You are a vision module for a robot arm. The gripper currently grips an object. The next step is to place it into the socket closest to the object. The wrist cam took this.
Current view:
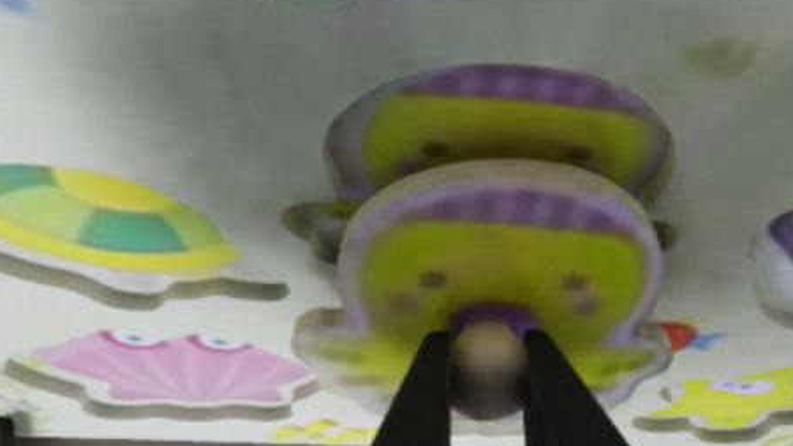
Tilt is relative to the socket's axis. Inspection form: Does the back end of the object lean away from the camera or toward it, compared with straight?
The back end leans 13° toward the camera.

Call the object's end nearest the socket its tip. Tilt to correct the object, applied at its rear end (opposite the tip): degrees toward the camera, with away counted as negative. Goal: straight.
-13°

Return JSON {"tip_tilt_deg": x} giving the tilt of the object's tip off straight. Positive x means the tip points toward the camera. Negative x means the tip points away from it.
{"tip_tilt_deg": -13}

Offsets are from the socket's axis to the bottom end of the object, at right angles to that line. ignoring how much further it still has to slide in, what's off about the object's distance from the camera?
it's too far

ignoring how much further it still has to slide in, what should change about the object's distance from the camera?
make it closer

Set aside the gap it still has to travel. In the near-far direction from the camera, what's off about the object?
It's too far from the camera.
